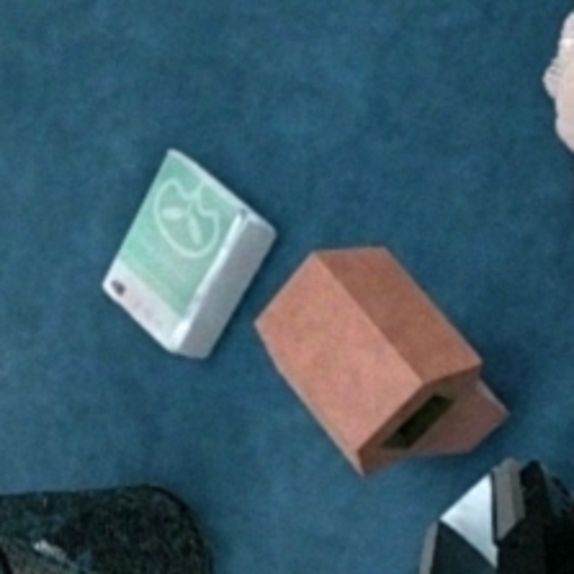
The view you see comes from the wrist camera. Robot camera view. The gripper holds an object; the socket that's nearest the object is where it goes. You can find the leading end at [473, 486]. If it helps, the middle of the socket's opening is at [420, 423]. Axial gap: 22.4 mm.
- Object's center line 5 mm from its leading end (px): [483, 499]
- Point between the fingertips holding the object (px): [493, 526]
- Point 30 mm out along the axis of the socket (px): [487, 505]
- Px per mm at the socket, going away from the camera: 1.0
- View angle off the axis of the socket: 73 degrees
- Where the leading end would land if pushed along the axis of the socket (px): [426, 429]
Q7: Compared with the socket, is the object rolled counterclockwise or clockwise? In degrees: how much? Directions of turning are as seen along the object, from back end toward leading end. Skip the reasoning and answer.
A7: Counterclockwise, 6 degrees
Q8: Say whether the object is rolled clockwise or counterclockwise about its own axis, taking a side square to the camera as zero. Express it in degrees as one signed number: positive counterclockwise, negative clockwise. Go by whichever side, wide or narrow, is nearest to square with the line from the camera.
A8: 20
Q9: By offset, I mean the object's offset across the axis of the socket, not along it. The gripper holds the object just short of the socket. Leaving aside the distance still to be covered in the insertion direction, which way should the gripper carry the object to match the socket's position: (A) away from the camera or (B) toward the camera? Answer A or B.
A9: B
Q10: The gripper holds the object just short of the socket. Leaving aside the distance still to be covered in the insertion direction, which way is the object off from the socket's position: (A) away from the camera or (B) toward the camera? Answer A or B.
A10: A
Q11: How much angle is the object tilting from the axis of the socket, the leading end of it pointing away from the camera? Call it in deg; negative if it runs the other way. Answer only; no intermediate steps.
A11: 0
